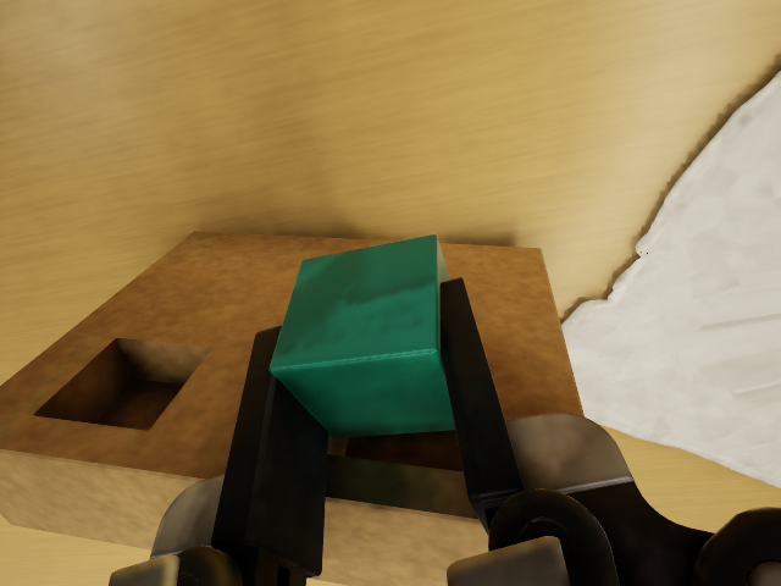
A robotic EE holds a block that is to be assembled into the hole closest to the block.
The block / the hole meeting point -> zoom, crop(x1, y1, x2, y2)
crop(210, 220, 540, 550)
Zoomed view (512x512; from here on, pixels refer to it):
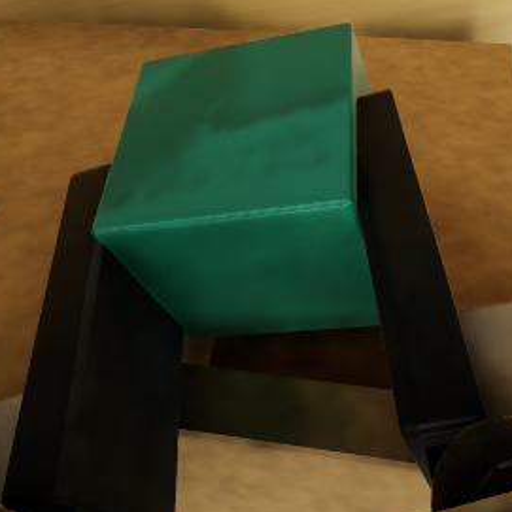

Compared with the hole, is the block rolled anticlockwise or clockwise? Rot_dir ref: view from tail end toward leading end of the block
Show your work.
Across its leading end, its midline runs from (202, 252) to (396, 231)
Matched to the hole, that would run from (203, 247) to (396, 237)
So it's rolled about 3° anticlockwise
Final answer: Anticlockwise

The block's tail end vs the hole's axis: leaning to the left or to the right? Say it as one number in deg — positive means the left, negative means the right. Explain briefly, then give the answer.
Leading end at (295, 242)
20 mm back along its center line: (249, 158)
If it were straight, that would be at (292, 129)
The difference has a component of 42.9 px to the left
At about 7.94 px/mm, that's 42.9 / 7.94 = 5.4 mm
Its tail end leans asin(5.4 / 20) = 16° that way, so its leading end points to the right
Final answer: 16

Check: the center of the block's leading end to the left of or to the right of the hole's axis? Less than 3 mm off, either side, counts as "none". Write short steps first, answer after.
Leading end at (295, 242), hole at (302, 292)
Gap along the axis ≈ 7.2 mm
Pushed straight in, it lands at (296, 277)
Its miss has a component of 5.7 px to the left
Scale that way ≈ 6.73 px/mm
Offset = 5.7 / 6.73 = 0.8 mm
Final answer: none

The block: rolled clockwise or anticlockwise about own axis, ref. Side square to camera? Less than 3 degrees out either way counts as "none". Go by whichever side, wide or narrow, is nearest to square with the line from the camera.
Clockwise

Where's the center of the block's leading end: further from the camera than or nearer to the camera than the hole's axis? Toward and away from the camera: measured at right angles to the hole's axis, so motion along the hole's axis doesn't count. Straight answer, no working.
Further

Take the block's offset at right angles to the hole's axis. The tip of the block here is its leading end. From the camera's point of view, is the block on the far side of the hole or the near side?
The far side

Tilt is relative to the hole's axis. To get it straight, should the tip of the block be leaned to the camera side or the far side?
Lean it 13° to the camera side.

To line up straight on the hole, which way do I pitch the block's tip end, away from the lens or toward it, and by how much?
Toward the lens, 13°

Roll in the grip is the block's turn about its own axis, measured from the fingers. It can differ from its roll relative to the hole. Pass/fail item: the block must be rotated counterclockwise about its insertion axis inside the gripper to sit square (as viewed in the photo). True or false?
True

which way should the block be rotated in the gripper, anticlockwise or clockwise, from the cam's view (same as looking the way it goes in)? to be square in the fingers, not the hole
anticlockwise

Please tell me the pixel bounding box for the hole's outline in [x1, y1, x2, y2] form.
[175, 217, 407, 392]

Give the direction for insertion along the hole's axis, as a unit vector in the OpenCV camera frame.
[0.03, 0.83, 0.55]

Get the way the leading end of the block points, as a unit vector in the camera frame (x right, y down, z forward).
[0.30, 0.66, 0.69]

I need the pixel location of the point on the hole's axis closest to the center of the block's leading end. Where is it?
(301, 257)
